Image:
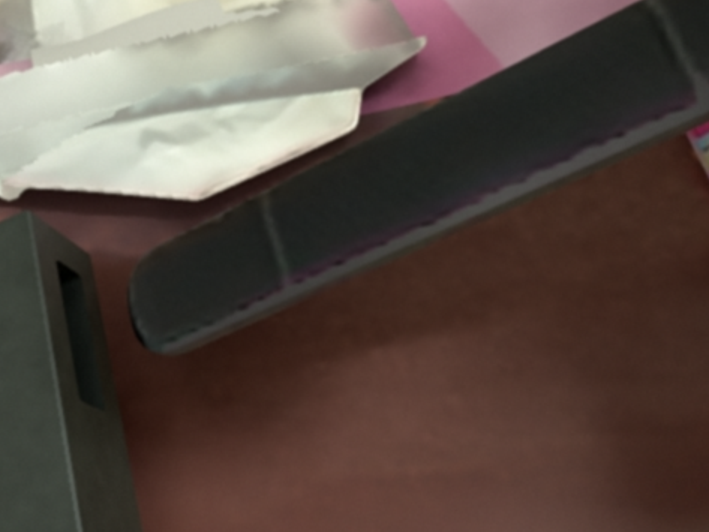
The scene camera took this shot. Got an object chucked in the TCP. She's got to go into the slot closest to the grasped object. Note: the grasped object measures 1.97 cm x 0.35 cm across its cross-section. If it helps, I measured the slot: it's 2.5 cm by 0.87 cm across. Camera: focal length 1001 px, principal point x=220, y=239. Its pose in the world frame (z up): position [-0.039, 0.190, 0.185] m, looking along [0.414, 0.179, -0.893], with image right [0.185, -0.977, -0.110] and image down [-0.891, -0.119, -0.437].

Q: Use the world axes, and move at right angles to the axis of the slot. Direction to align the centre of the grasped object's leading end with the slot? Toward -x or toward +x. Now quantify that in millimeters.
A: -x, 7.9 mm
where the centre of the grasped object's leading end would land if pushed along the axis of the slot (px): x=114, y=322

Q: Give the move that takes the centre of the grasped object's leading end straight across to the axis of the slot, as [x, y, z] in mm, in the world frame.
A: [-7.9, 0.8, 14.5]

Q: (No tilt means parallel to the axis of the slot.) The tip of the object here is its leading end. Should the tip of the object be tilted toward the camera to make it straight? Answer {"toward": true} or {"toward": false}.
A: {"toward": true}

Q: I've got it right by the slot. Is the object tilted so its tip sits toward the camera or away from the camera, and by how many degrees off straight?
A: Tip away from the camera, 15°
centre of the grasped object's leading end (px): x=134, y=314

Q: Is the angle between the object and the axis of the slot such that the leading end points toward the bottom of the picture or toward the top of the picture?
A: down

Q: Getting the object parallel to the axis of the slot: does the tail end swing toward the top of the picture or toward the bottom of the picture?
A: down

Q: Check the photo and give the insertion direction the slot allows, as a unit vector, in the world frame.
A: [-0.39, 0.88, -0.26]
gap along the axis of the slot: 4.0 mm

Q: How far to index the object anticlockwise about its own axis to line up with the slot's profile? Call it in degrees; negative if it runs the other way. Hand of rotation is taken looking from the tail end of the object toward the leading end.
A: -1
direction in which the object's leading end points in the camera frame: [-0.79, 0.39, 0.47]

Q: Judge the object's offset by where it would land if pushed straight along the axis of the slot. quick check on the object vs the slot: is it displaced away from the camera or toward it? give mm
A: away from the camera, 16.6 mm
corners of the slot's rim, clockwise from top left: x=55, y=258, x=80, y=275, x=105, y=412, x=79, y=400

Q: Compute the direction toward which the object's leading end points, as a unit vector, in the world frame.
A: [-0.30, 0.81, -0.51]
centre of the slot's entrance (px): x=80, y=334
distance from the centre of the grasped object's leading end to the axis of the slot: 16.6 mm
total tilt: 15°
